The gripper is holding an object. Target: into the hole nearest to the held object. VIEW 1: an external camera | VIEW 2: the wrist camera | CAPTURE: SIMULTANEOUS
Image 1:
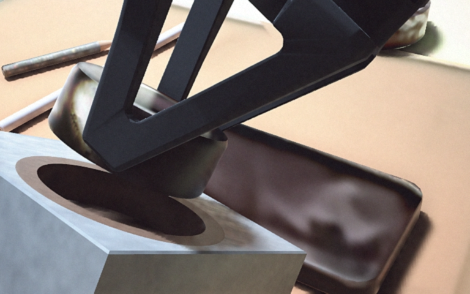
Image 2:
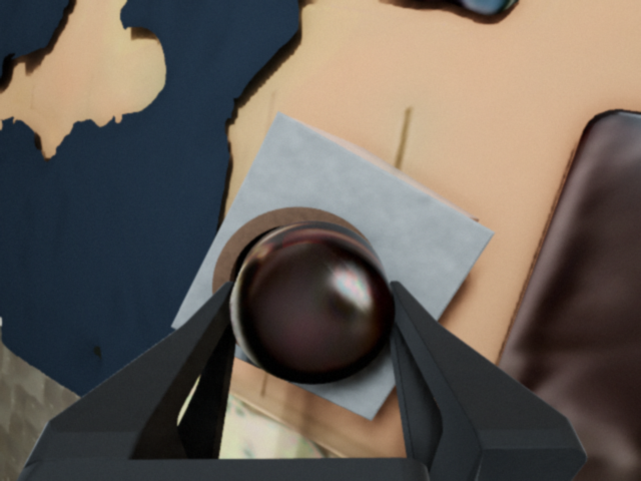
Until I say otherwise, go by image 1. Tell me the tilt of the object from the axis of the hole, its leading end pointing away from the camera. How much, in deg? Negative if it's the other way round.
2

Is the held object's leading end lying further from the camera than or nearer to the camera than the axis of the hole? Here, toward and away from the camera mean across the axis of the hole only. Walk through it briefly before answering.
Image 1: leading end at [126, 156], hole at [123, 197]
Image 2: leading end at [312, 289], hole at [298, 292]
Let g be the gap along the axis, d the offset away from image 1's camera, and s the offset to the right in image 1
s ≈ -3.7 mm
In image 1 it looks 12.6 mm out along the axis: 0.97 g + 0.25 d = 12.6
In image 2 it looks 5.0 mm across the axis (right is positive): 0.93 d + 0.36 s = 5.0
Solving: g = 11.2 mm, d = 6.8 mm
Answer: Further

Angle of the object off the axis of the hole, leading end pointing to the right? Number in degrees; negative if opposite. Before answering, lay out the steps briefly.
Leading end at [126, 156]
20 mm back along its center line: [154, 100]
If it were straight, that would be at [147, 97]
The difference has a component of 7.4 px to the right
At about 3.21 px/mm, that's 7.4 / 3.21 = 2.3 mm
Its tail end leans asin(2.3 / 20) = 7° that way, so its leading end points to the left
Answer: -7
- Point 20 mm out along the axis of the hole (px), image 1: [145, 138]
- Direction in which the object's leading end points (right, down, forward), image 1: [-0.47, 0.87, 0.15]
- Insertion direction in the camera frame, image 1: [-0.36, 0.92, 0.13]
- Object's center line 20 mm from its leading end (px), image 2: [312, 318]
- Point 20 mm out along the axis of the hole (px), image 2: [296, 313]
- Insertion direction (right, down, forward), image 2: [-0.01, -0.25, 0.97]
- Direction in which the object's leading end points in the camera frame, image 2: [-0.01, -0.36, 0.93]
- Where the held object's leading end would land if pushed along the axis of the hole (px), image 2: [312, 279]
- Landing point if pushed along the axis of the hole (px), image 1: [114, 188]

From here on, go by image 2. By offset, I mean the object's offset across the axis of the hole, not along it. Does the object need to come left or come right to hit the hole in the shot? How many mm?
Left, 5.2 mm

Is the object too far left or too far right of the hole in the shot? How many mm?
Right, 5.2 mm
